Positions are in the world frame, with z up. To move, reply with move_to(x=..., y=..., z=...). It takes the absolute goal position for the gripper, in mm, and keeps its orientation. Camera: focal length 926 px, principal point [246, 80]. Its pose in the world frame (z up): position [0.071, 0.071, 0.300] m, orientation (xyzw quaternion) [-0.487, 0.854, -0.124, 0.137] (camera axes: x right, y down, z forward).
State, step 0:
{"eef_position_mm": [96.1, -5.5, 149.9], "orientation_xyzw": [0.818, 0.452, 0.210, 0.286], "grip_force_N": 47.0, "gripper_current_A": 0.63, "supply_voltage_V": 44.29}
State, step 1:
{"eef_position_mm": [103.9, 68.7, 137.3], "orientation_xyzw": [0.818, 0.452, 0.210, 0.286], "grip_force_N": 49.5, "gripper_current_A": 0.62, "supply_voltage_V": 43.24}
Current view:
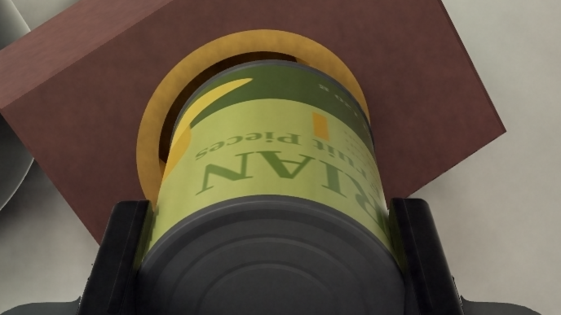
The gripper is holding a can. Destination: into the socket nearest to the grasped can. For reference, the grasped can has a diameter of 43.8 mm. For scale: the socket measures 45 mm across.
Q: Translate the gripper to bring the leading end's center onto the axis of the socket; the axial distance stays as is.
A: move_to(x=102.5, y=70.1, z=136.0)
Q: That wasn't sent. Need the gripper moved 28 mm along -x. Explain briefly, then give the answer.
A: Now at [103.9, 68.7, 137.3]
Move by [-28.0, 0.0, 0.0]
x: 103.9 - 28.0 = 75.9
y: 68.7 + 0.0 = 68.7
z: 137.3 + 0.0 = 137.3
=> move_to(x=75.9, y=68.7, z=137.3)
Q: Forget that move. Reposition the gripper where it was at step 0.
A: move_to(x=96.1, y=-5.5, z=149.9)
